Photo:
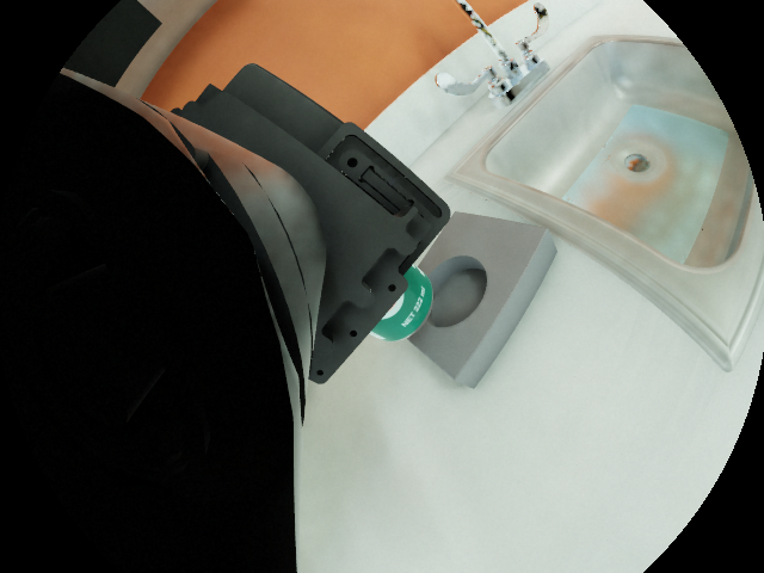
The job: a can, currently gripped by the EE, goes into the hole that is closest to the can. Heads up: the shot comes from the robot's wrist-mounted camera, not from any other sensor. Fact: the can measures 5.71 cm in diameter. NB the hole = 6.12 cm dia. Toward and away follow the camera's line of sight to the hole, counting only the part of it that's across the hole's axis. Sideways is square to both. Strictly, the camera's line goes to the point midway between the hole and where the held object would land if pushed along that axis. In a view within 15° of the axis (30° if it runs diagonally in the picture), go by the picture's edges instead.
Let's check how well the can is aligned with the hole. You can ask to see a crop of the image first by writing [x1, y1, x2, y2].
[310, 190, 530, 410]
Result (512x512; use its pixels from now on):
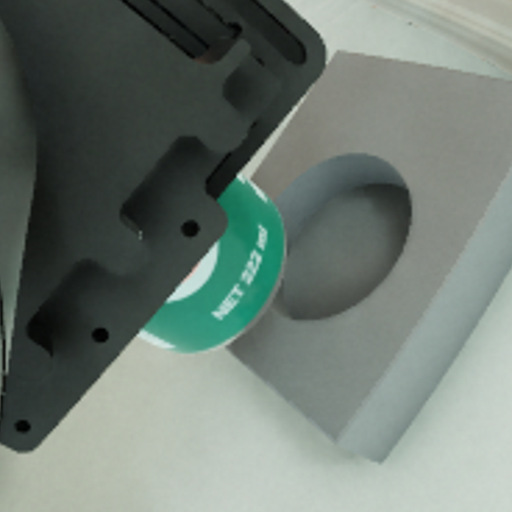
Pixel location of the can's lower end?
(223, 277)
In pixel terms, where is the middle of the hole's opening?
(326, 232)
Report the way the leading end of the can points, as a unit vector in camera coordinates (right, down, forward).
[0.69, 0.47, 0.56]
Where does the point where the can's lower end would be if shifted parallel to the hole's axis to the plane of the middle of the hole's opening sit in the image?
(255, 299)
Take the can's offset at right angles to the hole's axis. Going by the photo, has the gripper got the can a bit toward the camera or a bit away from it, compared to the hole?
A bit away from the camera, 7.2 mm.
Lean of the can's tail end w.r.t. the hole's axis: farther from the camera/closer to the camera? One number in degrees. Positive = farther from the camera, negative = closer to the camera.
-0.6
